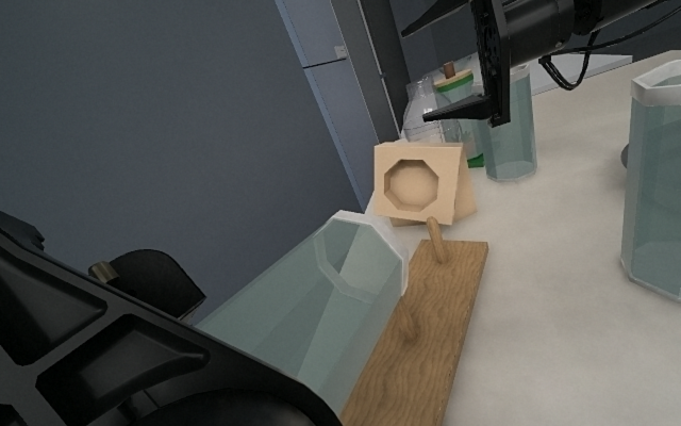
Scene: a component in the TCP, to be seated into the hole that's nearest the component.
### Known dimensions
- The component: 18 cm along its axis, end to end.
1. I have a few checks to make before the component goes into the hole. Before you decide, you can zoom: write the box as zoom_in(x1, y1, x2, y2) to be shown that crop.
zoom_in(200, 76, 550, 426)
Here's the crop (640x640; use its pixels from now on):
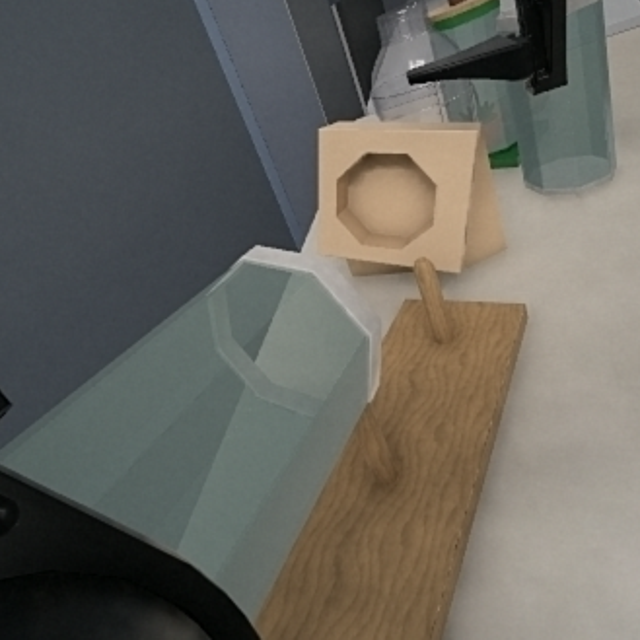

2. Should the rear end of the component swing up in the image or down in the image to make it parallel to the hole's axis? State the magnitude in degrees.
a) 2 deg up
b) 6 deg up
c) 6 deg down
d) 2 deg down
b

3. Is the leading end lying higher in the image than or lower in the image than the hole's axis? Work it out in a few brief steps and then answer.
Leading end at x=295, y=329, hole at x=383, y=202
Gap along the axis ≈ 206.9 mm
Pushed straight in, it lands at x=390, y=208
Its miss has a component of 5.5 px down in the image
Scale that way ≈ 1.18 px/mm
Offset = 5.5 / 1.18 = 4.7 mm
So: lower

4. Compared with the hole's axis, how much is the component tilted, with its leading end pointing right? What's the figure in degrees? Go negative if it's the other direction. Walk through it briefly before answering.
Leading end at x=295, y=329
50 mm back along its center line: x=233, y=402
If it were straight, that would be at x=242, y=395
The difference has a component of 10.8 px left
At about 2.54 px/mm, that's 10.8 / 2.54 = 4.3 mm
Its rear end leans asin(4.3 / 50) = 5° that way, so its leading end points right
So: 5

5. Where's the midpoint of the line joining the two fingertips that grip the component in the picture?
x=36, y=624

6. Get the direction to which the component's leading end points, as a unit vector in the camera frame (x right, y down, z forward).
[0.52, -0.41, 0.75]
